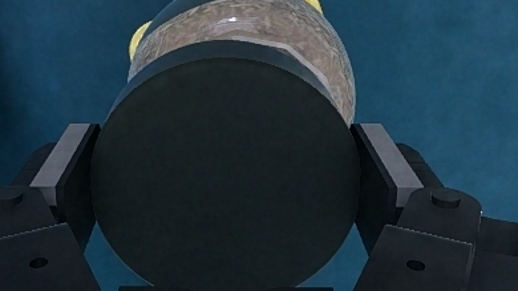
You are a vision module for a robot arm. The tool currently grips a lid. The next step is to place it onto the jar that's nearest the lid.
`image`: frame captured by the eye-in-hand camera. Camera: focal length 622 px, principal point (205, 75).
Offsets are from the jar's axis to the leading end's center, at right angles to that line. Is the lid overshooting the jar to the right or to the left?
left
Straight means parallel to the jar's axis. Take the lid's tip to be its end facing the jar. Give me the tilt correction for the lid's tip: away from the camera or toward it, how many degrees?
Away from the camera, 7.0°
